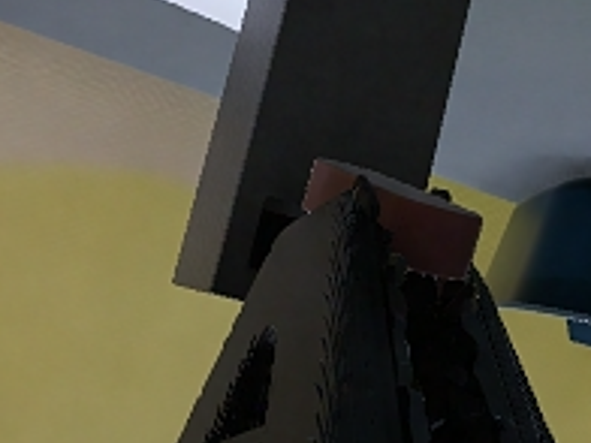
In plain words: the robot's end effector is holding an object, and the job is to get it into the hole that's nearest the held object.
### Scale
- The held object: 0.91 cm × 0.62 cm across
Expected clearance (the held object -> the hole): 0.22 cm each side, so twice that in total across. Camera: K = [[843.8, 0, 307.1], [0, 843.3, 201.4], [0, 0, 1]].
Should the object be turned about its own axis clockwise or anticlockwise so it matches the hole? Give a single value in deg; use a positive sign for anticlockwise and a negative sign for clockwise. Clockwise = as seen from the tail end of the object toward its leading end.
-4
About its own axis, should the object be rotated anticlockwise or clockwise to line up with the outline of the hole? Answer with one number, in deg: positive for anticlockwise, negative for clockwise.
-4
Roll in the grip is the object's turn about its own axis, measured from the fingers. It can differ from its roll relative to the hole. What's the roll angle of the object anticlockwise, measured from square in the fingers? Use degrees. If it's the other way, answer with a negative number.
+7
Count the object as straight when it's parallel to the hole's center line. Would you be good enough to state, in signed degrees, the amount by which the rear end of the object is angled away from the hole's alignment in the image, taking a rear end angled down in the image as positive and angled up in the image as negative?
+13°
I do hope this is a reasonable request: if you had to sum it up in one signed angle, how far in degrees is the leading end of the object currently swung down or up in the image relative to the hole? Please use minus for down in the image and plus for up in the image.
+13°
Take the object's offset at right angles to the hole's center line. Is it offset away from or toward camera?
Toward
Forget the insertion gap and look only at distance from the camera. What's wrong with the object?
Too close to the camera.
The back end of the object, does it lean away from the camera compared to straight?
No
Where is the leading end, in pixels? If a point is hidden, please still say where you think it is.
x=332, y=186
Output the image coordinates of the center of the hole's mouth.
x=298, y=243
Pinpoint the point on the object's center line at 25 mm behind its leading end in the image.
x=428, y=235
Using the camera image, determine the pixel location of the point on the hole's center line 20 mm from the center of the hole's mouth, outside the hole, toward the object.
x=362, y=246
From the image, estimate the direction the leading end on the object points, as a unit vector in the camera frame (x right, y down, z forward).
[-0.33, -0.20, 0.92]
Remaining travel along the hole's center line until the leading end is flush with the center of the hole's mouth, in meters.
0.021 m
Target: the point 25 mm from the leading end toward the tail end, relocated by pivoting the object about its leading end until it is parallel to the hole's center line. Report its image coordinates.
x=447, y=175
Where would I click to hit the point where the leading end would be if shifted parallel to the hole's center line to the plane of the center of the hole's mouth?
x=270, y=192
